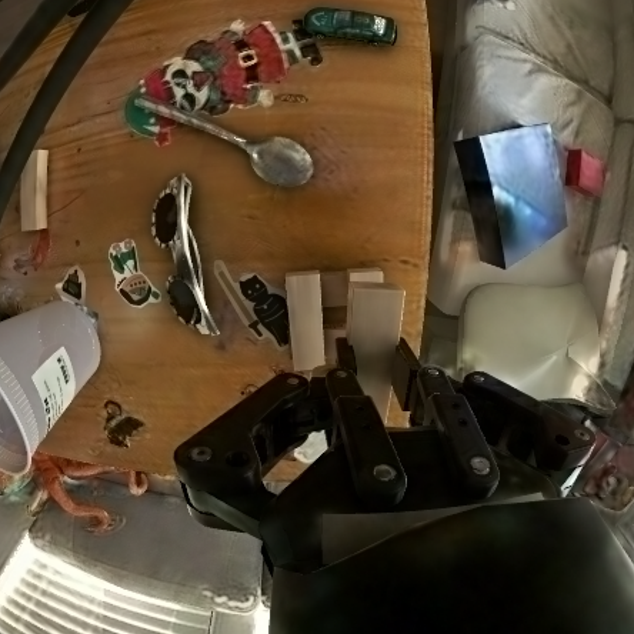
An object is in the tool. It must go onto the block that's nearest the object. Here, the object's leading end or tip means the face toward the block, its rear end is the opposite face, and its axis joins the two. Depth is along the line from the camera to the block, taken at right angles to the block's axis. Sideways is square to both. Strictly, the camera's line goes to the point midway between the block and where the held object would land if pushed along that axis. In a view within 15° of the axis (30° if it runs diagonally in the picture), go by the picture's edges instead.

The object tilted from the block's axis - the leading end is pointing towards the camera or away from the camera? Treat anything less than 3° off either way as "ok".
ok
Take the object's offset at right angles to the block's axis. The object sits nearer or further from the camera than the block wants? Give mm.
Nearer, 15.4 mm.
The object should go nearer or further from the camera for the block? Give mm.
Further, 15.4 mm.
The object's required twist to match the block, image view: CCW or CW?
CCW
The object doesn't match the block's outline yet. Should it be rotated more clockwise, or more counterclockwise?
It should be rotated more counterclockwise.
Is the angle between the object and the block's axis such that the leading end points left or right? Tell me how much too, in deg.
right, 1.0°
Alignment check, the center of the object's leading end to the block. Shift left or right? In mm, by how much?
right, 7.2 mm
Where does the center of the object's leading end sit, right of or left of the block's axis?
left
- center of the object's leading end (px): x=367, y=351
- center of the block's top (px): x=366, y=321
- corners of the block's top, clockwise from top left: x=348, y=272, x=383, y=270, x=382, y=365, x=350, y=367
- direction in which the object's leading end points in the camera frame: [-0.01, -0.36, 0.93]
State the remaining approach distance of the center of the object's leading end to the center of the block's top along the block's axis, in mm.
Unclear at this size: probably 62 to 88 mm. A closer look would help.
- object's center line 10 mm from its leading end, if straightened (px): x=370, y=359
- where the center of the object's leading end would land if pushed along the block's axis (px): x=349, y=307
